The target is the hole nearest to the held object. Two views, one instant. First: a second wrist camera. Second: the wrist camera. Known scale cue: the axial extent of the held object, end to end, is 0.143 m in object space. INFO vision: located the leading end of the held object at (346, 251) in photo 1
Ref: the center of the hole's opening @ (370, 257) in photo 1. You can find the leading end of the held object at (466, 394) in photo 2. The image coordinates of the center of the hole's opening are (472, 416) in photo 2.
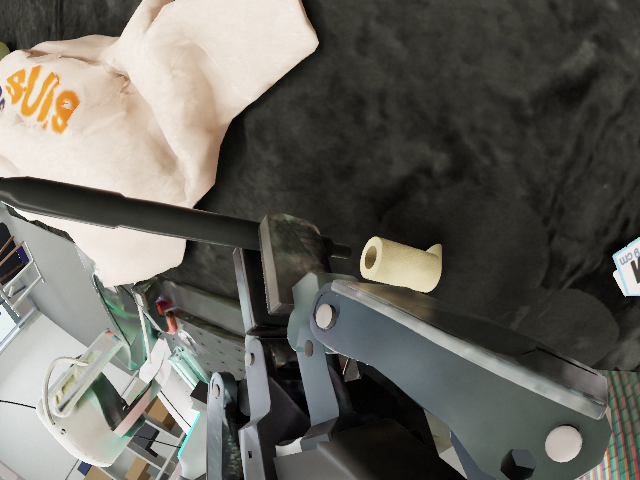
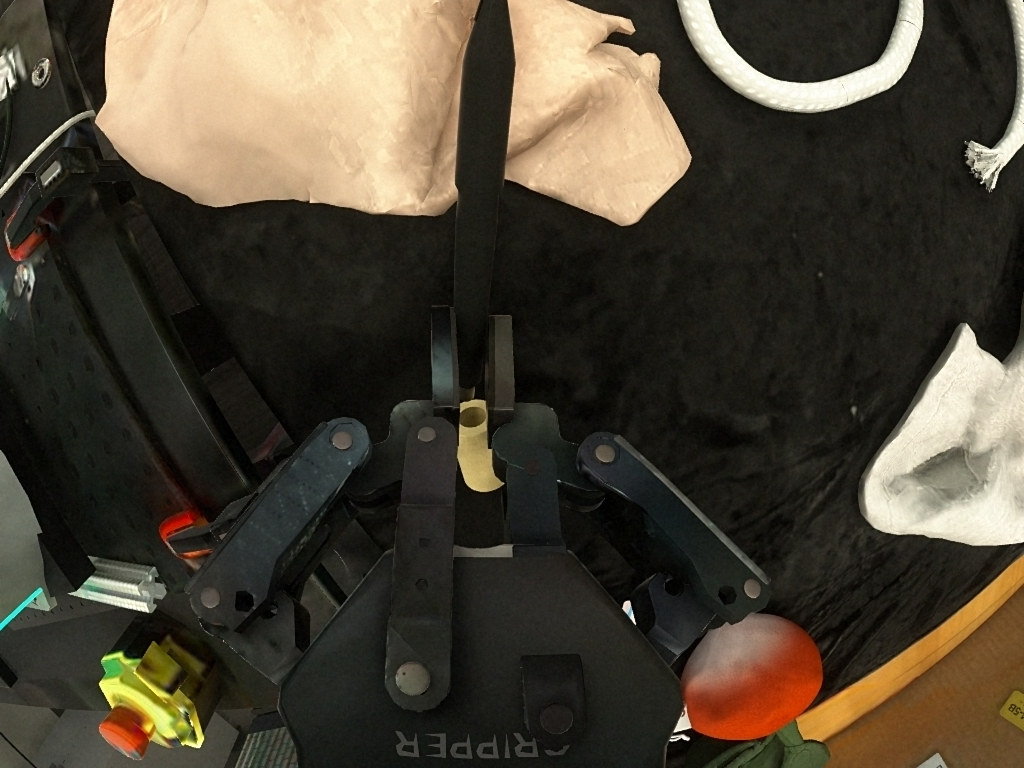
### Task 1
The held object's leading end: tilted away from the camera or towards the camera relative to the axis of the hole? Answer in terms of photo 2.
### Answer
Away
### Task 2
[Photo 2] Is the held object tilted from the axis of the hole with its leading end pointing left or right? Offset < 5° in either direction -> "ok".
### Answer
Left
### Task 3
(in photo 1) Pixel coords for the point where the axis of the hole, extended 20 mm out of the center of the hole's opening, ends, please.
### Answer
(330, 246)
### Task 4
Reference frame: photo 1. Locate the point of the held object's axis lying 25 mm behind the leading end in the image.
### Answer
(301, 244)
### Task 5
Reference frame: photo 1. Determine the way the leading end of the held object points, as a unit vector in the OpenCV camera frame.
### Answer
[0.76, 0.15, 0.63]
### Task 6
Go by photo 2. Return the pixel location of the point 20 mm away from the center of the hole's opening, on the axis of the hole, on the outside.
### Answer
(462, 377)
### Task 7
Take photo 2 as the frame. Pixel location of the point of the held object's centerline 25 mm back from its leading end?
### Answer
(468, 356)
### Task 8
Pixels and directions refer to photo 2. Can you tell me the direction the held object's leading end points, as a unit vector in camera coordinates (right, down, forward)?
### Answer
[-0.10, 0.51, 0.85]
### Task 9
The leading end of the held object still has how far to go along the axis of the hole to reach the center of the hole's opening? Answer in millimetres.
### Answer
12.3 mm
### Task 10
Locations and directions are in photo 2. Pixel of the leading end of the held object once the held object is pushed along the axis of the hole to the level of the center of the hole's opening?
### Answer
(472, 417)
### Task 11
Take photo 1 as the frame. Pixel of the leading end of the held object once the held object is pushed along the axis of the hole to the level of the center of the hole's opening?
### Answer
(370, 258)
